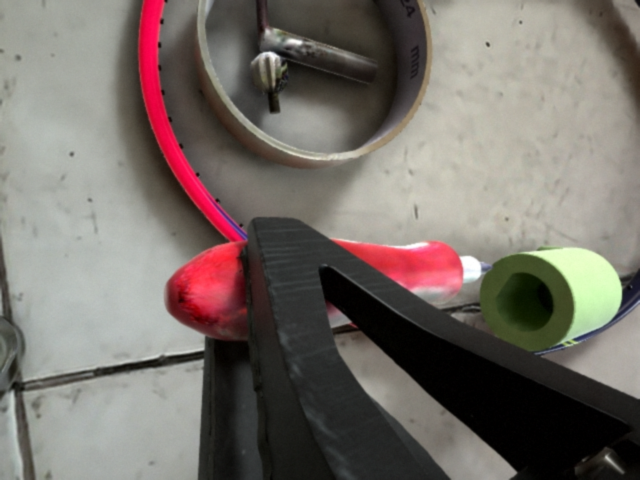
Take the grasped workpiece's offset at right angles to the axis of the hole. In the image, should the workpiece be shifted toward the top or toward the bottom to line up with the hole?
Toward the bottom
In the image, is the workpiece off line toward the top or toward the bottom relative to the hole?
Toward the top
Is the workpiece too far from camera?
No
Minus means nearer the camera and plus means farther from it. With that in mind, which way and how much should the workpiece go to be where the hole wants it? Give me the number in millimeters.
+5 mm
